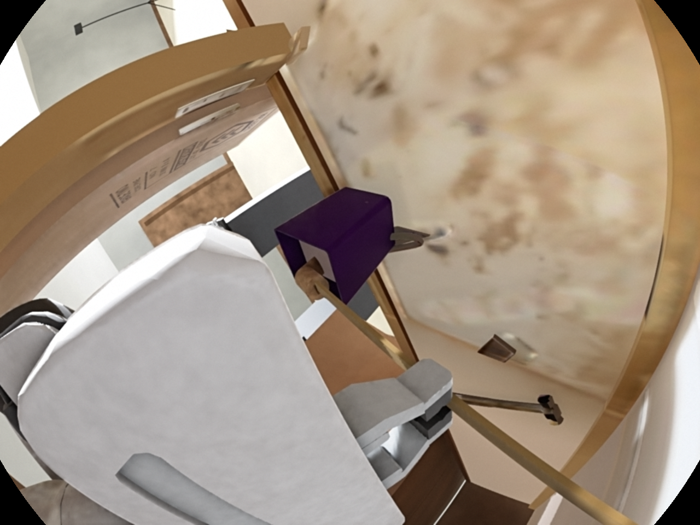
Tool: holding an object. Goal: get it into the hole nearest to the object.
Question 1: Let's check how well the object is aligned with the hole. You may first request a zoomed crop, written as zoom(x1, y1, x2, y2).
zoom(260, 230, 360, 330)
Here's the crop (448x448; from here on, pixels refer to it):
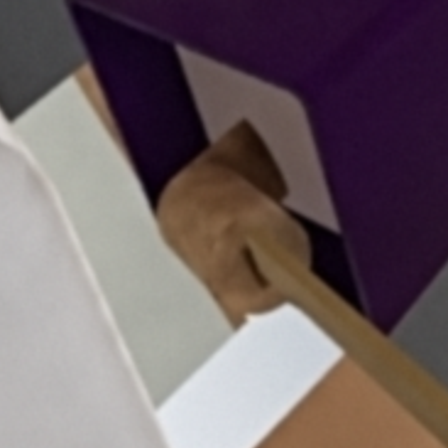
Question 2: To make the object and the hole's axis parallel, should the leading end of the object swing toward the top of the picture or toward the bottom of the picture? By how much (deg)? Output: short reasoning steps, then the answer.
Leading end at (258, 248)
50 mm back along its center line: (375, 355)
If it were straight, that would be at (375, 351)
The difference has a component of 4.6 px toward the bottom of the picture
At about 5.74 px/mm, that's 4.6 / 5.74 = 0.8 mm
Its tail end leans asin(0.8 / 50) = 1° that way, so its leading end points toward the top of the picture
Final answer: 1° down
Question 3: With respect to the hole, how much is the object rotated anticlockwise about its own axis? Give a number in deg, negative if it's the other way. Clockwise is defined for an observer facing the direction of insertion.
-8
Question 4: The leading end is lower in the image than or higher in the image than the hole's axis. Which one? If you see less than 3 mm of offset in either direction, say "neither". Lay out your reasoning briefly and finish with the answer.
Leading end at (258, 248), hole at (260, 263)
Gap along the axis ≈ 12.0 mm
Pushed straight in, it lands at (237, 229)
Its miss has a component of 37.9 px toward the top of the picture
Scale that way ≈ 4.67 px/mm
Offset = 37.9 / 4.67 = 8.1 mm
Final answer: Higher
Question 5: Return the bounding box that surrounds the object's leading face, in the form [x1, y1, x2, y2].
[244, 225, 273, 271]
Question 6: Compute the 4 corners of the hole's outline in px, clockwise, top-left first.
(238, 249), (258, 236), (281, 277), (262, 290)
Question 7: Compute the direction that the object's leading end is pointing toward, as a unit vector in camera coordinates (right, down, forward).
[-0.47, -0.26, 0.84]
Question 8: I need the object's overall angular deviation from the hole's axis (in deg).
1
